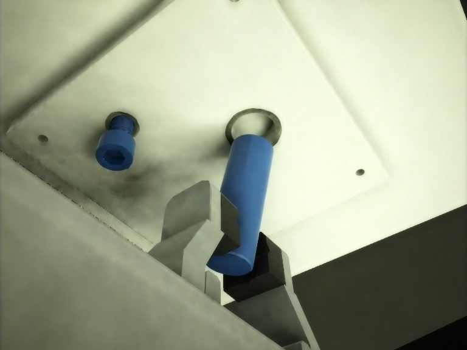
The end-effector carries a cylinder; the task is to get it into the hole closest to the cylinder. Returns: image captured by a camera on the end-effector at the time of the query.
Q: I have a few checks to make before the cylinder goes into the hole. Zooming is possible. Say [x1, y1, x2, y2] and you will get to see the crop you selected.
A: [150, 90, 350, 290]
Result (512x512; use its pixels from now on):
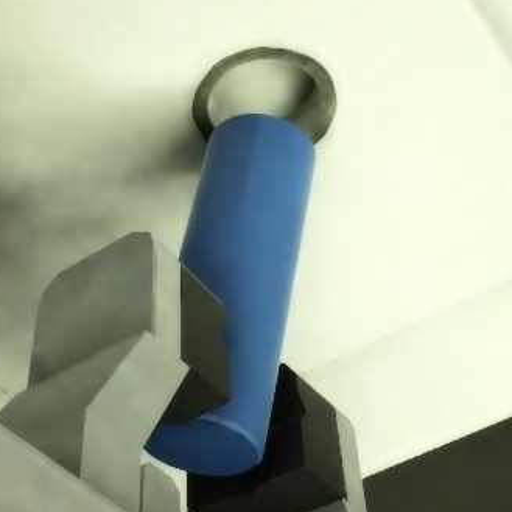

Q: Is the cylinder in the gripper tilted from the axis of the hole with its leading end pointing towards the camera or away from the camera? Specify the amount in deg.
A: towards, 8°

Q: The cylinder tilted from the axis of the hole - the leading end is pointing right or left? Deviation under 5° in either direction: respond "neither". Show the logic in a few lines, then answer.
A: Leading end at [262, 149]
30 mm back along its center line: [227, 317]
If it were straight, that would be at [277, 297]
The difference has a component of 52.5 px left
At about 7.74 px/mm, that's 52.5 / 7.74 = 6.8 mm
Its back end leans asin(6.8 / 30) = 13° that way, so its leading end points right
Final answer: right

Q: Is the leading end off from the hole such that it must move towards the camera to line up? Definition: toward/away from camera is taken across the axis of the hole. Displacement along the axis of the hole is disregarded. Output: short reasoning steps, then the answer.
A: Leading end at [262, 149], hole at [264, 107]
Gap along the axis ≈ 5.7 mm
Pushed straight in, it lands at [260, 125]
Its miss has a component of 18.0 px away from the camera
Scale that way ≈ 5.31 px/mm
Offset = 18.0 / 5.31 = 3.4 mm
Final answer: yes

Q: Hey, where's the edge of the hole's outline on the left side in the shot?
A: [207, 113]

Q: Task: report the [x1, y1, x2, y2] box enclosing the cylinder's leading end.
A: [209, 111, 316, 185]

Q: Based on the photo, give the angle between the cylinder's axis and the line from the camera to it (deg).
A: 49°

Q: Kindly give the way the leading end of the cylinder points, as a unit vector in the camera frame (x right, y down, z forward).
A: [0.18, -0.77, 0.61]

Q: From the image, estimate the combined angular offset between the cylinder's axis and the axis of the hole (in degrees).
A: 15°
